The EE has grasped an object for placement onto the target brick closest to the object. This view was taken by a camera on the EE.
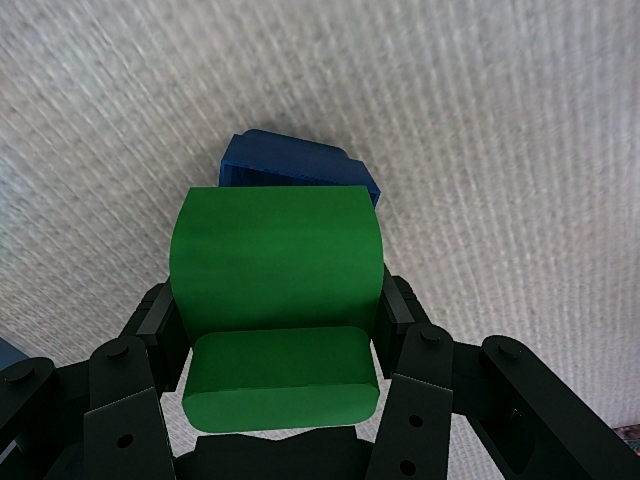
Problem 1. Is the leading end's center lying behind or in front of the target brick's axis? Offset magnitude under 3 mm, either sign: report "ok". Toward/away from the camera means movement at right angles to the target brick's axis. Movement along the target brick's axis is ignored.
ok
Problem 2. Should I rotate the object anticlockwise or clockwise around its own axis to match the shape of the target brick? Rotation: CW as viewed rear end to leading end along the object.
clockwise
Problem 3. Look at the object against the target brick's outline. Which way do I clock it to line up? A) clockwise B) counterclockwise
A
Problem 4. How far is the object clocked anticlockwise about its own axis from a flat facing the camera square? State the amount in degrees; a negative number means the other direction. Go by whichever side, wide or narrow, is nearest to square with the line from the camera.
3
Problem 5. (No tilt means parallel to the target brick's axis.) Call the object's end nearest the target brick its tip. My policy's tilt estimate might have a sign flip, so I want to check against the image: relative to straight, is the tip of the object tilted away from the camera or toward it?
The tip is tilted toward the camera.
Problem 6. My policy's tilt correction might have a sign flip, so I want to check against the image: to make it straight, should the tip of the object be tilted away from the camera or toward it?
The tip should be tilted away from the camera.
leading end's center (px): (283,252)
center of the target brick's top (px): (289,244)
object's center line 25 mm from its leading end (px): (282,298)
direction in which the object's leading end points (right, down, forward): [-0.08, -0.63, 0.77]
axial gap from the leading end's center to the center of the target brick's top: 0.0058 m
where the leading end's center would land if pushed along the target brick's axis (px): (283,245)
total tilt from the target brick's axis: 8°
